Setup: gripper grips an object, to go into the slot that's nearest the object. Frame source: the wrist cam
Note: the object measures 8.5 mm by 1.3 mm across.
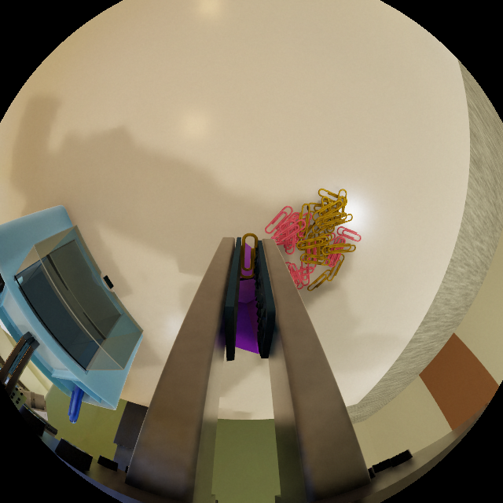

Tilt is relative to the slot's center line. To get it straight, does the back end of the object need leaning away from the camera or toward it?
Away from the camera
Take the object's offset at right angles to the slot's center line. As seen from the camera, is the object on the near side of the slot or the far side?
near
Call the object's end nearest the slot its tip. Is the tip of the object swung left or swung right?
It's swung left.
